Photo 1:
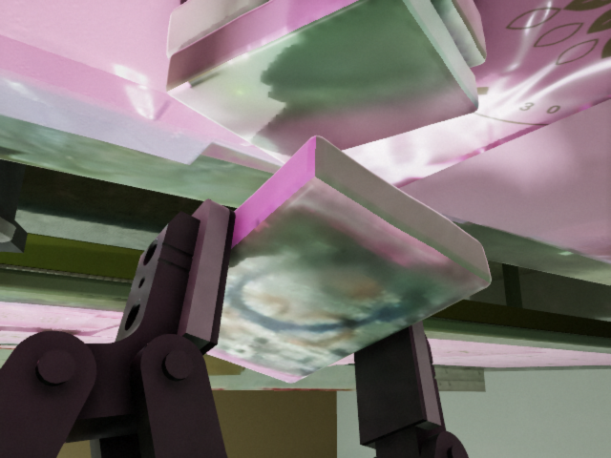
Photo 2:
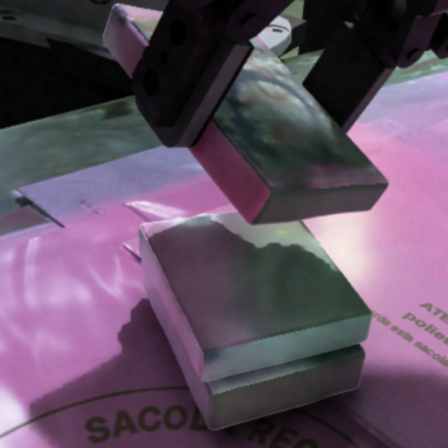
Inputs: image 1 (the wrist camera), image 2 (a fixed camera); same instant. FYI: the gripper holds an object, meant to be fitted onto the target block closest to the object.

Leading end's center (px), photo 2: (240, 131)
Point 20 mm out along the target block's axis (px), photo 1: (324, 166)
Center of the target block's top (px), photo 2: (253, 265)
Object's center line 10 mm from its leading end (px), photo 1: (300, 298)
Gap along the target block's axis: 0.0469 m
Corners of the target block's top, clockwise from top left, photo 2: (136, 221), (289, 201), (377, 311), (202, 353)
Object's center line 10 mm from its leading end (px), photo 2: (255, 106)
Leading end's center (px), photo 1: (302, 267)
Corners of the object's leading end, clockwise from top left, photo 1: (148, 290), (314, 127), (485, 240), (294, 347)
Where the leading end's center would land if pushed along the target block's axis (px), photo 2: (232, 251)
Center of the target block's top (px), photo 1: (324, 103)
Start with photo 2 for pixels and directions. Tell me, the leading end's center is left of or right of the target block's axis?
Left
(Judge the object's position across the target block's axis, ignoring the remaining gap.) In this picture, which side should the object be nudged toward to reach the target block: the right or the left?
It should be nudged toward the right.
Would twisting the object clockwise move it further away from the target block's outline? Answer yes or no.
No
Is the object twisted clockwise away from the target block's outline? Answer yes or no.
No
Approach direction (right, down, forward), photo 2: [-0.19, 0.79, 0.58]
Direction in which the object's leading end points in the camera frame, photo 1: [0.04, -0.76, 0.64]
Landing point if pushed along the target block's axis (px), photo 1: (304, 119)
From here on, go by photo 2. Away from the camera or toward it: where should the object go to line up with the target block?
Toward it
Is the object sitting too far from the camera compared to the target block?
Yes
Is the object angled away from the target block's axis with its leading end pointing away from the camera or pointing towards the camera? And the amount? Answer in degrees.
3° away
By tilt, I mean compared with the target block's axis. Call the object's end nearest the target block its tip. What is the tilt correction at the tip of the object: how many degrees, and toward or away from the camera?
3° toward the camera
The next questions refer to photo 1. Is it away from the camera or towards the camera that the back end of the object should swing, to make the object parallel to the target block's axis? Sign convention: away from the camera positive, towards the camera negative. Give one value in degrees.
+22
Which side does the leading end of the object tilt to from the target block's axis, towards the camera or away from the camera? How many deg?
22° away
